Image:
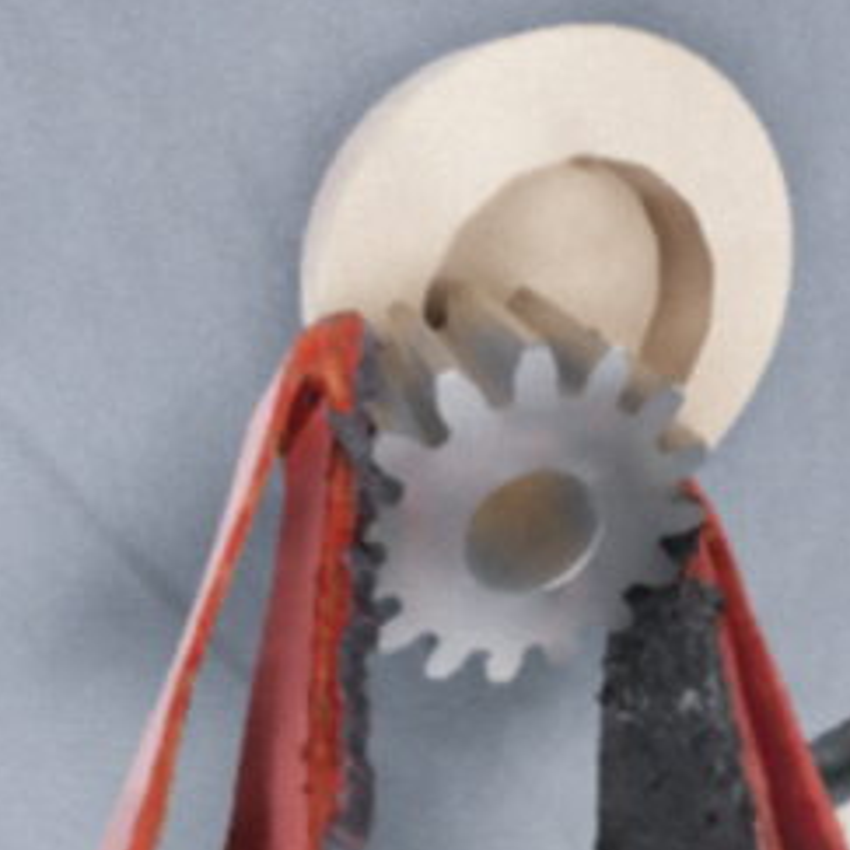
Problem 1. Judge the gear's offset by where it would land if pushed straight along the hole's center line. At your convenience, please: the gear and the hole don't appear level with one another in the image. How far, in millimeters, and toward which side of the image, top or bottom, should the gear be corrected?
Toward the top, 12.1 mm

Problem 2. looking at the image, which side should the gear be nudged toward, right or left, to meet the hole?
right

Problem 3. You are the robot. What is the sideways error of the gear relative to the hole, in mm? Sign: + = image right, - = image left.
-17.0 mm

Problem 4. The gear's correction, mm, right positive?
17.0 mm
